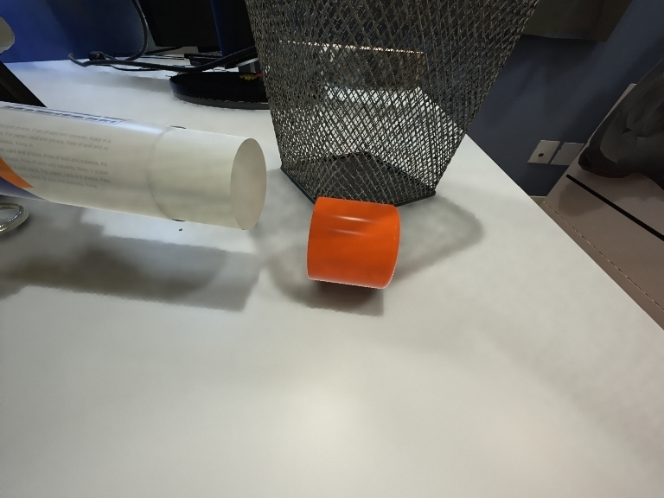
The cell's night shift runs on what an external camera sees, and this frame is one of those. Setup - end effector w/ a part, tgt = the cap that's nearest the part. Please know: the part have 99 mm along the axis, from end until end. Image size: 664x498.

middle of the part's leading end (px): x=251, y=186
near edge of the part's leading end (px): x=230, y=178
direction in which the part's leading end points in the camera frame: [0.99, 0.15, -0.03]
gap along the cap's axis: 17.8 mm
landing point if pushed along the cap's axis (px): x=314, y=193

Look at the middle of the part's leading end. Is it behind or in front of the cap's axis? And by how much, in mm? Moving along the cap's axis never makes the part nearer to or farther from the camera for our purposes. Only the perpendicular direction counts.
11.9 mm in front

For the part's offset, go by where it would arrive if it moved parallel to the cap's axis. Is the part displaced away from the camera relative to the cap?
No

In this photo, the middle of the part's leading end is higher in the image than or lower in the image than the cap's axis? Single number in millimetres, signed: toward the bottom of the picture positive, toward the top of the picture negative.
-13.3

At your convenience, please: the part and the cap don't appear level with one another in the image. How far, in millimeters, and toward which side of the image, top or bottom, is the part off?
Toward the top, 13.3 mm

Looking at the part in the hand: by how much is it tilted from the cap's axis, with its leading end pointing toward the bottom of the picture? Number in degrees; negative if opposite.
2

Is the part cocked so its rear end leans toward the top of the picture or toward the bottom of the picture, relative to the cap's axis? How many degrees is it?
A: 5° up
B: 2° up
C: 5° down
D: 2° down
B

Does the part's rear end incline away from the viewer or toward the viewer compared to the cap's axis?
toward

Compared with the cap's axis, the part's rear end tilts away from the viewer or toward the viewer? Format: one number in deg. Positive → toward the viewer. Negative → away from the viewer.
2
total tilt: 2°
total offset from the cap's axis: 17.9 mm
